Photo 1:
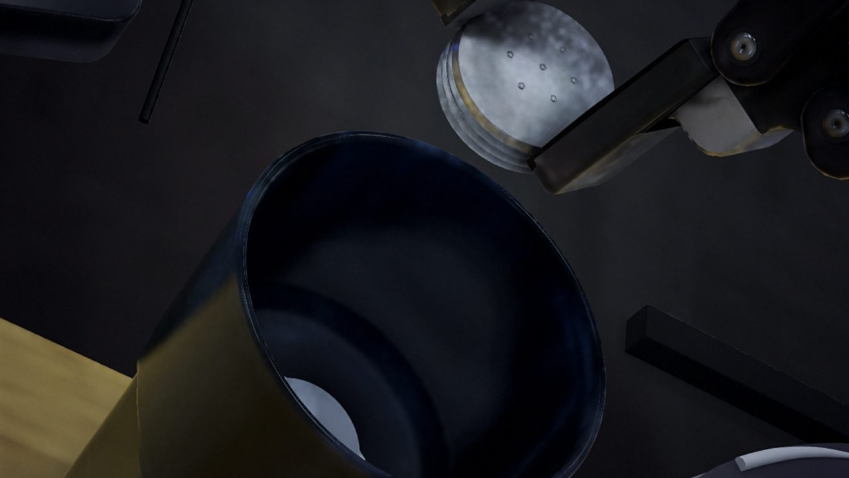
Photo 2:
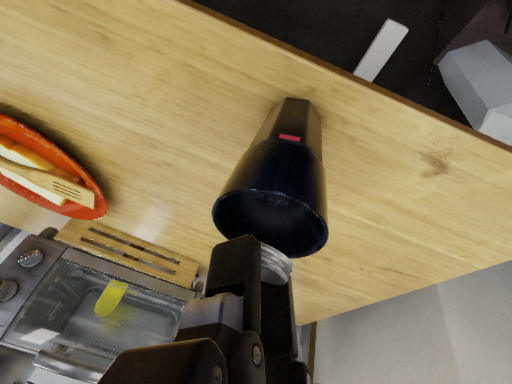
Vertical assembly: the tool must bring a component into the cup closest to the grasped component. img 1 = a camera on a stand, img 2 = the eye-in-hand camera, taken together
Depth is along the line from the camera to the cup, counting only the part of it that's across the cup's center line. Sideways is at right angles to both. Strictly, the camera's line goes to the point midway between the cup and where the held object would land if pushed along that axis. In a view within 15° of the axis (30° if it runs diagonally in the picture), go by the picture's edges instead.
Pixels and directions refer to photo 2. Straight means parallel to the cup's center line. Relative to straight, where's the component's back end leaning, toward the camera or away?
It's leaning away from the camera.
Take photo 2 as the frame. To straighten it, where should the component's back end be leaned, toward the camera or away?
It should be leaned toward the camera.
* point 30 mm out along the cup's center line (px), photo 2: [256, 273]
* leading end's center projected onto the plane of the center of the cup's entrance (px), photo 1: [425, 189]
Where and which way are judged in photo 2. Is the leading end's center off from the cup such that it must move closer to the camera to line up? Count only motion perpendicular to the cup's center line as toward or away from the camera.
no
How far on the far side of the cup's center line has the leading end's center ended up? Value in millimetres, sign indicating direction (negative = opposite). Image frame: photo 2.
-26.9
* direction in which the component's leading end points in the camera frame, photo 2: [0.40, -0.77, 0.49]
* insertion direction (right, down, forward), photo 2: [0.23, -0.73, 0.64]
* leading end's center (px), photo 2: [262, 253]
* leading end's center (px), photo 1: [516, 96]
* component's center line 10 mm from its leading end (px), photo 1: [540, 68]
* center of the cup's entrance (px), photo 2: [267, 229]
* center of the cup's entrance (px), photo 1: [430, 309]
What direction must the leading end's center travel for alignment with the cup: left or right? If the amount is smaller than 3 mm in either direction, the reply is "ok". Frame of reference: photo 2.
ok
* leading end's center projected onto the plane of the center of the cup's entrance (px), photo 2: [274, 205]
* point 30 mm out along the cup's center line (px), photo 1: [524, 222]
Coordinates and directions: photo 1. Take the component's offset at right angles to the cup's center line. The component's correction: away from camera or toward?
Toward the camera.
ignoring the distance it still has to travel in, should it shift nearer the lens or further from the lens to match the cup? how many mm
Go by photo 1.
nearer the lens, 21.4 mm
